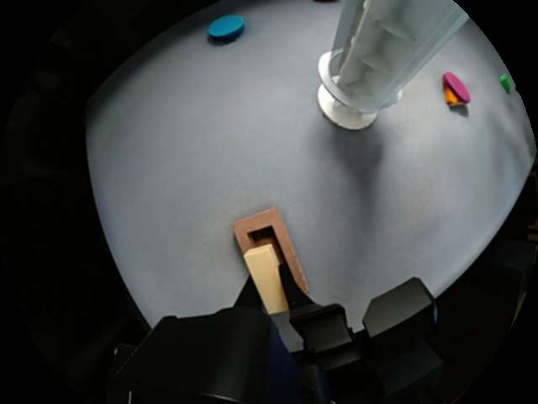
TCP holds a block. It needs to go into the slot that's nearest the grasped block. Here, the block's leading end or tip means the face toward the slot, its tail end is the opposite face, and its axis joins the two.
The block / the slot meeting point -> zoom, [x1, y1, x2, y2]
[200, 210, 350, 360]
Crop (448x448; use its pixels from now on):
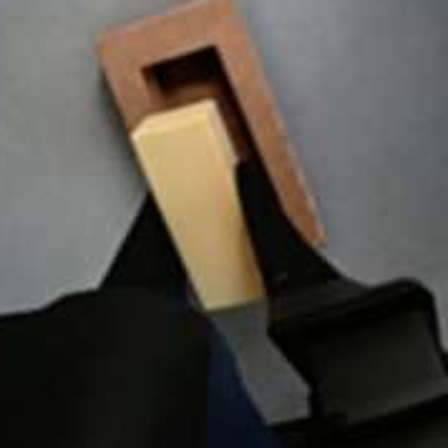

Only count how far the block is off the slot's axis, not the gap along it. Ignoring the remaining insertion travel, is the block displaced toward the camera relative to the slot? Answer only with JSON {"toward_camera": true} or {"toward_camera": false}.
{"toward_camera": false}
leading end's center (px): [214, 194]
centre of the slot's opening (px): [214, 145]
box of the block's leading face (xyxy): [148, 99, 277, 275]
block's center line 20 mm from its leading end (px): [207, 219]
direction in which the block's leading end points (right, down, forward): [0.10, 0.02, 0.99]
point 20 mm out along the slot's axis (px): [207, 166]
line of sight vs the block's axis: 22°
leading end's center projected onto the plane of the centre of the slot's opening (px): [217, 182]
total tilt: 2°
